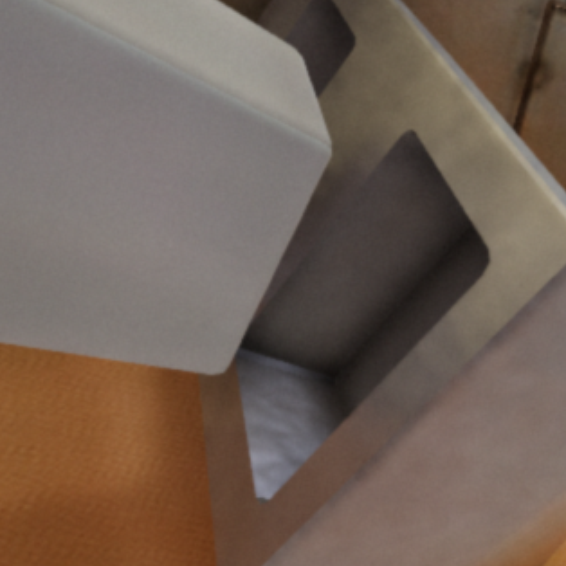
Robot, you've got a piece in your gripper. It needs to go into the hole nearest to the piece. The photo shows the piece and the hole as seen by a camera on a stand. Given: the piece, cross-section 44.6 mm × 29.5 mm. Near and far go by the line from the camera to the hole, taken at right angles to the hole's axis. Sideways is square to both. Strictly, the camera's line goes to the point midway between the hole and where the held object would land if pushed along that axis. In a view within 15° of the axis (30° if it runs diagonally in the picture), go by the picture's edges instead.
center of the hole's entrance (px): (336, 312)
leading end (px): (264, 222)
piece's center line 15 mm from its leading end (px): (143, 177)
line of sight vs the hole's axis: 62.5 degrees
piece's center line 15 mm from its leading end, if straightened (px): (150, 161)
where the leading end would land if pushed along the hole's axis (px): (301, 241)
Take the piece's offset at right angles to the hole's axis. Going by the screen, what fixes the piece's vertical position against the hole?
Bring it lower
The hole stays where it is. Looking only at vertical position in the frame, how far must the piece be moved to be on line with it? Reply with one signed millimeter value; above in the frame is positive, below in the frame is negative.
-7.7 mm
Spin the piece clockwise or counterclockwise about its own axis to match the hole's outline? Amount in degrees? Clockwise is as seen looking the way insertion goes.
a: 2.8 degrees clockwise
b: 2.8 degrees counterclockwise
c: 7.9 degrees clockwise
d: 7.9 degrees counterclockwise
b
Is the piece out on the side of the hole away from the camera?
Yes
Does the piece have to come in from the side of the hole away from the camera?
Yes
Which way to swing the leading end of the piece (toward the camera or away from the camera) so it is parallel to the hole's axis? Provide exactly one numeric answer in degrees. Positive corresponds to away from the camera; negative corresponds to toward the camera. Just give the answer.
+5.5
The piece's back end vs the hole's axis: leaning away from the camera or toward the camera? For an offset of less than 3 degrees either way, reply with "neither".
away
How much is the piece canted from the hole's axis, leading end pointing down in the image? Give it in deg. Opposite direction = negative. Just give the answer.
-9.0
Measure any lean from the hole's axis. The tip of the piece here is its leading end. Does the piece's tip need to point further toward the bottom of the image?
Yes
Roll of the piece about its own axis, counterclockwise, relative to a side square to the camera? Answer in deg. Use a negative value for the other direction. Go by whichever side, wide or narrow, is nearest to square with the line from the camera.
-30.4
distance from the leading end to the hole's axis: 21.6 mm
